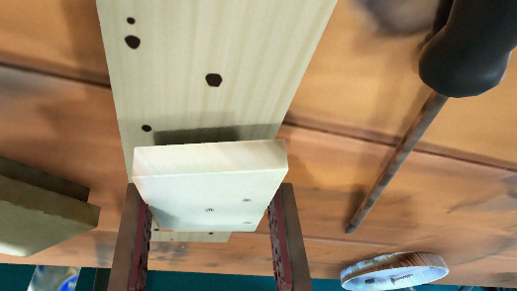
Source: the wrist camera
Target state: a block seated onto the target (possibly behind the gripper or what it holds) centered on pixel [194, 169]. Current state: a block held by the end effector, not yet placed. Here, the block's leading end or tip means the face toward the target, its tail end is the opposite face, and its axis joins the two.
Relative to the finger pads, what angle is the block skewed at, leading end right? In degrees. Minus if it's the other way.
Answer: 0

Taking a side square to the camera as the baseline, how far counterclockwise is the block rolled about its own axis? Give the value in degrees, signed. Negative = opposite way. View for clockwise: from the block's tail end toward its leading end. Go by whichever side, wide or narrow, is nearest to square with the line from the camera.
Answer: 0

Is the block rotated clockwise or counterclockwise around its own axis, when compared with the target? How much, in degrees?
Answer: Counterclockwise, 6°

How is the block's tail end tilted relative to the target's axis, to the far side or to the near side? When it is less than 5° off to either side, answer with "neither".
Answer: Far side

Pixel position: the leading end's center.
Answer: (208, 184)

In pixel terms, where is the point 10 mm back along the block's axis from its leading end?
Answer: (208, 207)

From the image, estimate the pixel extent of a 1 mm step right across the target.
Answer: 2.3

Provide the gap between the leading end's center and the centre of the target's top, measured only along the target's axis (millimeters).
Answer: 7.8 mm

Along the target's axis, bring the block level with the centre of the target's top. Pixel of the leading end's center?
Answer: (207, 169)

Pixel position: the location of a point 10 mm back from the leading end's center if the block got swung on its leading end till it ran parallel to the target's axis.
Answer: (208, 205)

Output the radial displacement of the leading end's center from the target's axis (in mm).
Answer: 5.7 mm
